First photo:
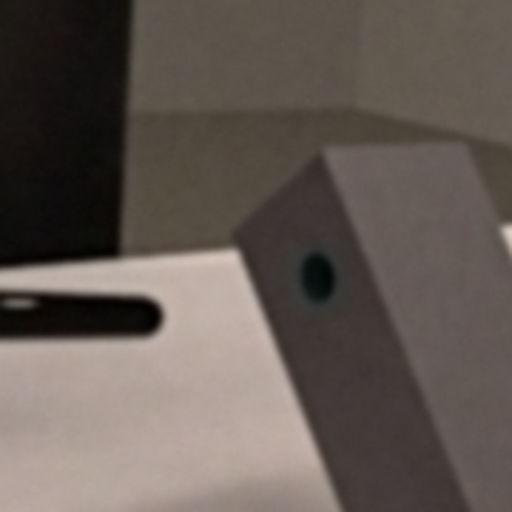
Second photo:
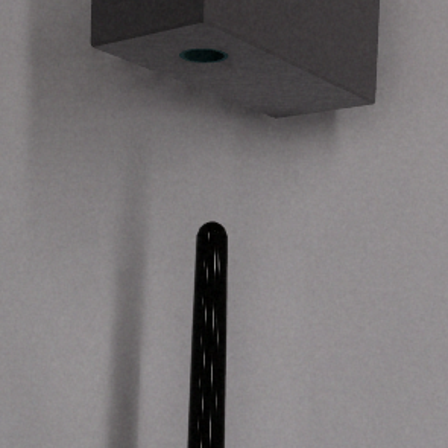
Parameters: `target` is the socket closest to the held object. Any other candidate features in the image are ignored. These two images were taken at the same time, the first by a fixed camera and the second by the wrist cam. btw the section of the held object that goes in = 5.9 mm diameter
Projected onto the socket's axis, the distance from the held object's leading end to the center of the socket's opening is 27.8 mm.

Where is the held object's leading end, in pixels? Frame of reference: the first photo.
[160, 317]

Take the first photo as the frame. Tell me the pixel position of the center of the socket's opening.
[317, 278]

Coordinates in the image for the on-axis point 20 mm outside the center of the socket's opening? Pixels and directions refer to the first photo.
[198, 290]

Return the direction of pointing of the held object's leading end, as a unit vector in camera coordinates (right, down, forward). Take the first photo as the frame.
[0.67, -0.02, 0.75]

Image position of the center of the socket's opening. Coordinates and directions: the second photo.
[203, 55]

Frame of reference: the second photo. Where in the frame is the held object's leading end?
[212, 222]

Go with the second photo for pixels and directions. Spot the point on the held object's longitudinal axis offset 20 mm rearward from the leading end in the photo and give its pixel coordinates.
[209, 335]

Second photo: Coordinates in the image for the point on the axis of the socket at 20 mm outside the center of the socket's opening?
[200, 174]

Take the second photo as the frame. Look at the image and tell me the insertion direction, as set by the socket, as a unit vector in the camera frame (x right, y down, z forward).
[0.03, -1.00, -0.07]

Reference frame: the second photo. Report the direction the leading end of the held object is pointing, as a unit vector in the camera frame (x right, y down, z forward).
[0.03, -1.00, 0.04]

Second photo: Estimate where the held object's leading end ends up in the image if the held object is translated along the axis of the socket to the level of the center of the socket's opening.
[217, 60]

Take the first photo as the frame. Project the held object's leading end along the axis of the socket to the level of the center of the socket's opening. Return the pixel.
[328, 298]

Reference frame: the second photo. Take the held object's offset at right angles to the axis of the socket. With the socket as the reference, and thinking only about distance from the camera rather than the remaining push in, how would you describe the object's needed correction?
Closer to the camera

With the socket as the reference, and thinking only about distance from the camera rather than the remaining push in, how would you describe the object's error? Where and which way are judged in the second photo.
Further from the camera than the target

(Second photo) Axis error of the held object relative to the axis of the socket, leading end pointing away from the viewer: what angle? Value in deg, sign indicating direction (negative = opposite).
6

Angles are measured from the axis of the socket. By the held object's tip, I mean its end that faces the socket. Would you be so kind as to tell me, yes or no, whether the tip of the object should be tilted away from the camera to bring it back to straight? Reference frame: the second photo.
No
